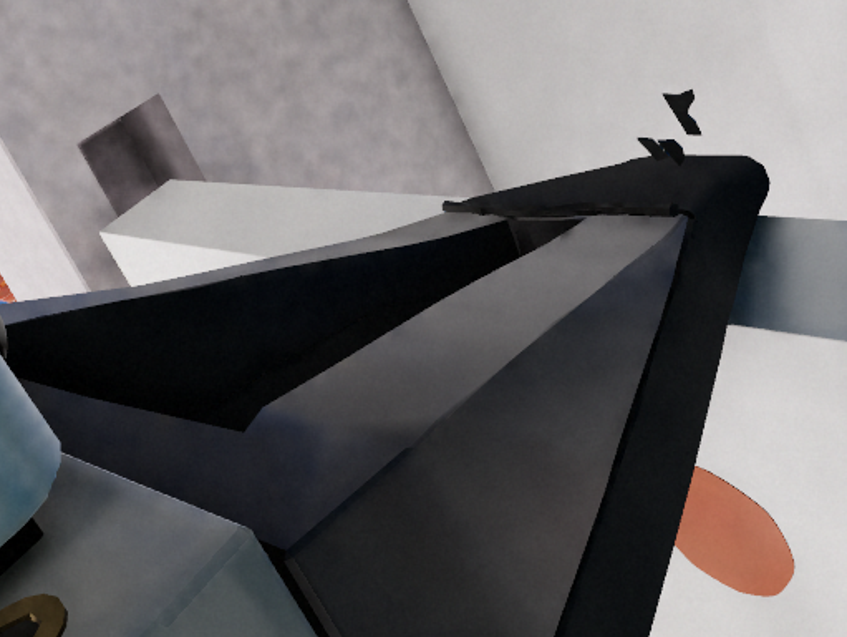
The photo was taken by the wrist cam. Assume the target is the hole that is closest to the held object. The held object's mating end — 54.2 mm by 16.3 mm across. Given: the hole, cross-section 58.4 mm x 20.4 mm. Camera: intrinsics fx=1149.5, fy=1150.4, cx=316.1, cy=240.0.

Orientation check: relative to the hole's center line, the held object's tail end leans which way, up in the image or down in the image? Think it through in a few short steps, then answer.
Leading end at [206, 330]
50 mm back along its center line: [388, 376]
If it were straight, that would be at [399, 322]
The difference has a component of 52.2 px down in the image
At about 6.88 px/mm, that's 52.2 / 6.88 = 7.6 mm
Its tail end leans asin(7.6 / 50) = 9° that way, so its leading end points up in the image
So: Down

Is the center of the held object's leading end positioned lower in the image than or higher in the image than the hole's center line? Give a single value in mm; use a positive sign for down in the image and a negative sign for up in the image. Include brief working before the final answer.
Leading end at [206, 330], hole at [194, 255]
Gap along the axis ≈ 7.6 mm
Pushed straight in, it lands at [183, 331]
Its miss has a component of 75.0 px down in the image
Scale that way ≈ 5.38 px/mm
Offset = 75.0 / 5.38 = 13.9 mm
So: 13.9

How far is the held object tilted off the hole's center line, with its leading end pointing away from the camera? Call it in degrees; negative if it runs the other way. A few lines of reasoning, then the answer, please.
Leading end at [206, 330]
50 mm back along its center line: [388, 376]
If it were straight, that would be at [399, 322]
The difference has a component of 13.2 px closer to the camera
At about 4.99 px/mm, that's 13.2 / 4.99 = 2.6 mm
Its tail end leans asin(2.6 / 50) = 3° that way, so its leading end points farther from the camera
So: 3

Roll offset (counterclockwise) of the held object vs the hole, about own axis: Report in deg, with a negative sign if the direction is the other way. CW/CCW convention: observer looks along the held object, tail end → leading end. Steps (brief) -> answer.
Across its leading end, its midline runs from [173, 358] to [238, 303]
Matched to the hole, that would run from [171, 356] to [239, 305]
So it's rolled about 4° counterclockwise
So: 4

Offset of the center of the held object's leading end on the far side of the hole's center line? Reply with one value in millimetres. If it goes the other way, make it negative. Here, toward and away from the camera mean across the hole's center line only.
-3.9
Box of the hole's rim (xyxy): [76, 92, 298, 414]
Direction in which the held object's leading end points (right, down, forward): [-0.60, -0.07, 0.79]
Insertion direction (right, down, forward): [-0.64, 0.08, 0.76]
